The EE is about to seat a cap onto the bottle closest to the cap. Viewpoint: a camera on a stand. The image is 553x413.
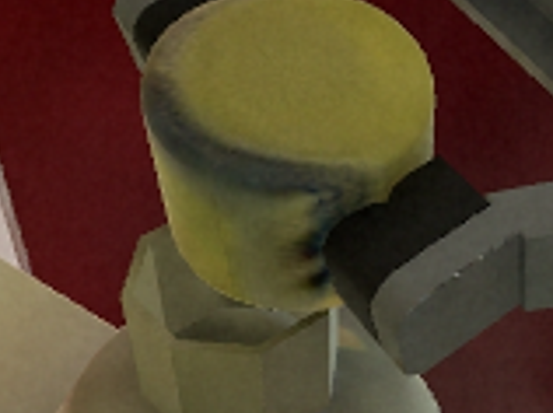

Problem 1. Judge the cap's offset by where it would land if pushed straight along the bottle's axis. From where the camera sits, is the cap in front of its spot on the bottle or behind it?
behind

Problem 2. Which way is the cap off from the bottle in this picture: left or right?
right

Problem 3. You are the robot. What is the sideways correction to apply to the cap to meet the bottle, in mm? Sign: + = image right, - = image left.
-9.3 mm

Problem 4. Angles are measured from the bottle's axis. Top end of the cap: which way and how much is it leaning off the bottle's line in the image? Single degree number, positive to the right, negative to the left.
-2°

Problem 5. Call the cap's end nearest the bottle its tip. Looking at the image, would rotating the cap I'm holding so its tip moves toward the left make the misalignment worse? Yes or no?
No

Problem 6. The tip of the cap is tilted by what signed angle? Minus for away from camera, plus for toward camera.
-7°

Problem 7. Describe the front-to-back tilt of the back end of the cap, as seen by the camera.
Leaning toward the camera
